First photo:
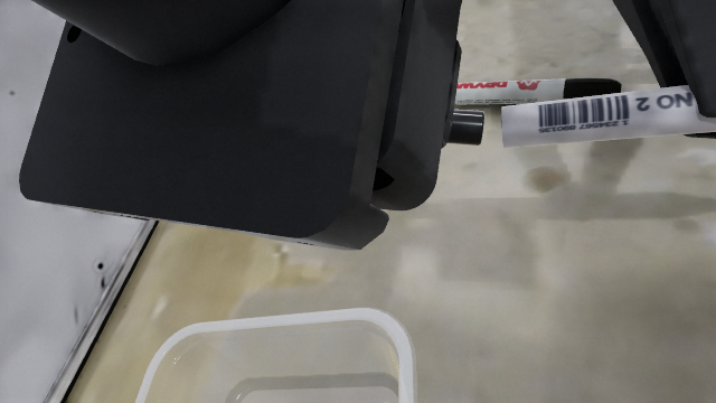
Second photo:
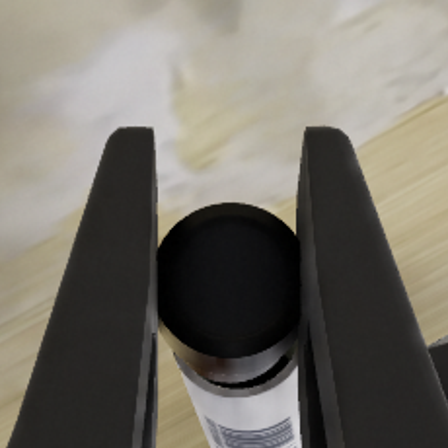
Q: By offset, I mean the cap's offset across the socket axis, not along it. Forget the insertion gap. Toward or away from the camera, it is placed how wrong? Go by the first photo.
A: Too much toward the camera

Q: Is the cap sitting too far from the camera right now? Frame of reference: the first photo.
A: No

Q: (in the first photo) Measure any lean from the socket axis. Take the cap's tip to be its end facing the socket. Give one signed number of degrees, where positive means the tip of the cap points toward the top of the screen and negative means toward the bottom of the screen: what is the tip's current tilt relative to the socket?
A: -10

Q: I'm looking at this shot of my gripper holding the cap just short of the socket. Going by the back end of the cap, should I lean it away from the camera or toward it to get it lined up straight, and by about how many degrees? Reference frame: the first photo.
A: Away from the camera, 9°
